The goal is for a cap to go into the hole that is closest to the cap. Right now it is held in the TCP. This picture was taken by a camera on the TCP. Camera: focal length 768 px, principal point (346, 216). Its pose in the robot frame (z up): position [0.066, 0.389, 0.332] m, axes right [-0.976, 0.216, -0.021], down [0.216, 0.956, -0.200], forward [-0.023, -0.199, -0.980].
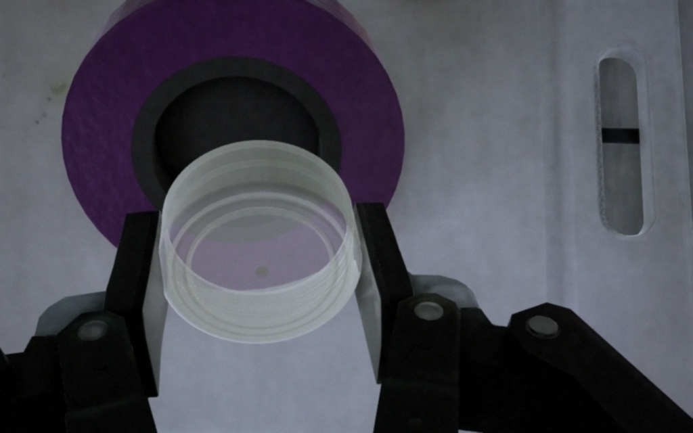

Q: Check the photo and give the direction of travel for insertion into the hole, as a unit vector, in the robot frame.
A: [-0.02, -0.69, -0.72]
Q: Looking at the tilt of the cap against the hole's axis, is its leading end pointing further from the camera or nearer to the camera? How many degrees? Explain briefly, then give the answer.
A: Leading end at (258, 222)
10 mm back along its center line: (260, 248)
If it were straight, that would be at (259, 246)
The difference has a component of 2.1 px further from the camera
At about 3.76 px/mm, that's 2.1 / 3.76 = 0.6 mm
Its rear end leans asin(0.6 / 10) = 3° that way, so its leading end points nearer to the camera
Answer: Nearer, 3 degrees
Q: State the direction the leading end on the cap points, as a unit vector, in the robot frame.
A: [-0.02, -0.73, -0.68]
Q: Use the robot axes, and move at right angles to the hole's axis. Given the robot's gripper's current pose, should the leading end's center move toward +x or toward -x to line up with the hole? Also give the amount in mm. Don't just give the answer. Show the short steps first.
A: Move to the right ≈ -5.2 mm, along [-0.97, 0.18, -0.15]
Move further from the camera ≈ 4.8 mm, along [0.23, 0.70, -0.68]
x: -5.2 × -0.97 + 4.8 × 0.23 = 6.1 mm
Answer: +x, 6.1 mm
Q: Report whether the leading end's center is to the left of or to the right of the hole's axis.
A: Right
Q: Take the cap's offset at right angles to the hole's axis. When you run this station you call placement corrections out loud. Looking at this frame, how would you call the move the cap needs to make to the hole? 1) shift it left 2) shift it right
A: 1
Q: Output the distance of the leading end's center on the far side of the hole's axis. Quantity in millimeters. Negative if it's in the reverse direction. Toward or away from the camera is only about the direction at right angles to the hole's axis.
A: -4.8
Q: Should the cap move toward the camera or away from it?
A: away
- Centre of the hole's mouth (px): (238, 156)
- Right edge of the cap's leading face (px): (352, 221)
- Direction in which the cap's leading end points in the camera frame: [-0.12, -0.57, 0.81]
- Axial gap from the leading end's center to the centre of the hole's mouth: 43.0 mm
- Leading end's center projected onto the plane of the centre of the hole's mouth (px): (256, 141)
